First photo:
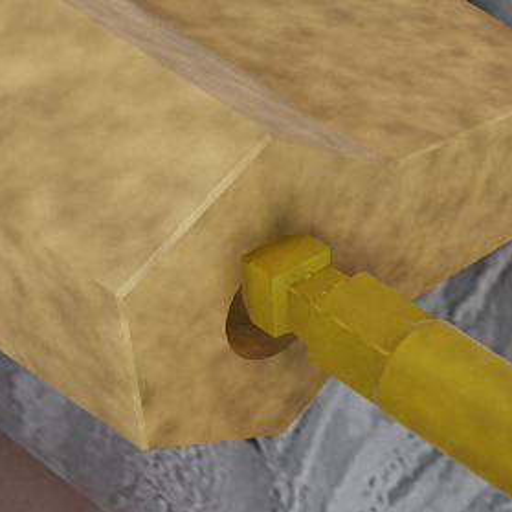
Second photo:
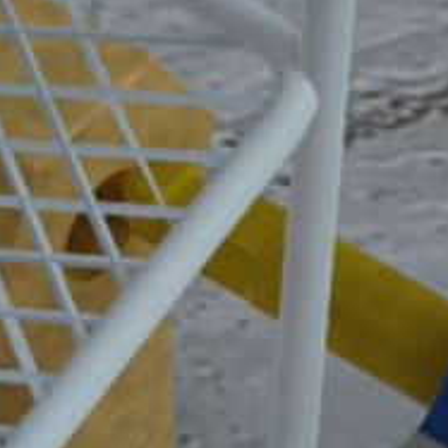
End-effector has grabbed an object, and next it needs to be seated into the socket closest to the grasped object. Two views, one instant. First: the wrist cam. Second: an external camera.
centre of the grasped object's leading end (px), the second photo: (138,181)
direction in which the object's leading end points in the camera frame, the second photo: [-0.77, -0.48, 0.42]
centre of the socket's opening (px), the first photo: (278,304)
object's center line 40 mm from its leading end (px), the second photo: (414,340)
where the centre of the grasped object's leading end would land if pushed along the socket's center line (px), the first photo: (262,266)
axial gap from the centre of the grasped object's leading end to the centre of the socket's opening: 0 mm
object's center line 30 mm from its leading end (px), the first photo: (481,411)
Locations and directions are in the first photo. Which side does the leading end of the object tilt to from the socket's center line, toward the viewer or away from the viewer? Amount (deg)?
toward, 1 deg
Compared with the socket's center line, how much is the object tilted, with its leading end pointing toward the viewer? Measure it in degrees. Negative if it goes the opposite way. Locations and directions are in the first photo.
1
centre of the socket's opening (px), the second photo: (103,226)
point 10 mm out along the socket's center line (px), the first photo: (345,349)
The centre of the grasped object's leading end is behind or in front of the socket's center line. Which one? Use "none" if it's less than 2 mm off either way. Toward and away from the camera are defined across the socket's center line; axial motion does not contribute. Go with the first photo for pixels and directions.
in front
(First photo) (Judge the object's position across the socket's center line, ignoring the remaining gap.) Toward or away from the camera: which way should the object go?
Away from the camera
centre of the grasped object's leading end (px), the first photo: (262,266)
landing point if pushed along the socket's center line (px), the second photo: (138,181)
